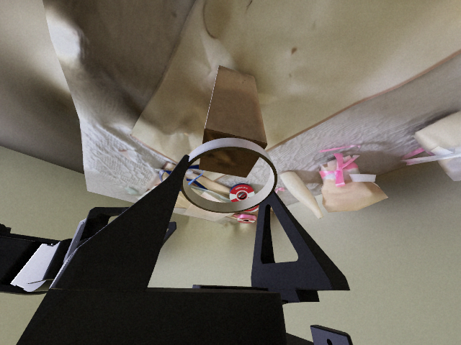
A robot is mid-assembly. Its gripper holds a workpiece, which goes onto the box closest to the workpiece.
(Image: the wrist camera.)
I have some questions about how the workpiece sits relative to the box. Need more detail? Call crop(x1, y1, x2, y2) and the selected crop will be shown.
crop(150, 80, 300, 230)
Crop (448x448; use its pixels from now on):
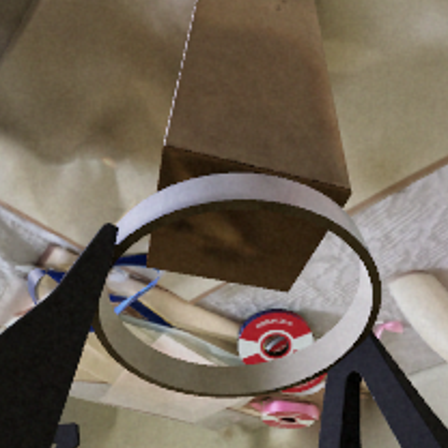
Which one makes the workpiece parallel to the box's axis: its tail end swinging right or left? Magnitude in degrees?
4.6° left
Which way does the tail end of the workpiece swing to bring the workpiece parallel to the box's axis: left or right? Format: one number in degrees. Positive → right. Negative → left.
-4.6
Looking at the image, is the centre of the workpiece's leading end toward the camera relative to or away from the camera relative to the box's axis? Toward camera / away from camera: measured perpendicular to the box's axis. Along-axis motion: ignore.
Toward
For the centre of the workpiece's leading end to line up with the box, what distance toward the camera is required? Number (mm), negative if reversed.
-11
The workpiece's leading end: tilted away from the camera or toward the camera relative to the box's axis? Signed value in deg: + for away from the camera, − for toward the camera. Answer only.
10.7
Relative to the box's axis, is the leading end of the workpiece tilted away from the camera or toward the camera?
Away
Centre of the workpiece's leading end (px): [235, 292]
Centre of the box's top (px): [237, 234]
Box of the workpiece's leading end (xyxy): [98, 173, 369, 370]
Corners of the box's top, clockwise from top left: [162, 148], [353, 193], [288, 293], [145, 267]
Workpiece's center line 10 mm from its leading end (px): [237, 317]
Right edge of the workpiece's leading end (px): [365, 290]
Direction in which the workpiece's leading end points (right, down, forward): [-0.06, -0.68, 0.73]
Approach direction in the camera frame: [0.03, -0.80, 0.60]
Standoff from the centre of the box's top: 34 mm
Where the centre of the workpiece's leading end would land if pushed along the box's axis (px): [238, 212]
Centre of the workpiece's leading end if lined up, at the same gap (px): [234, 312]
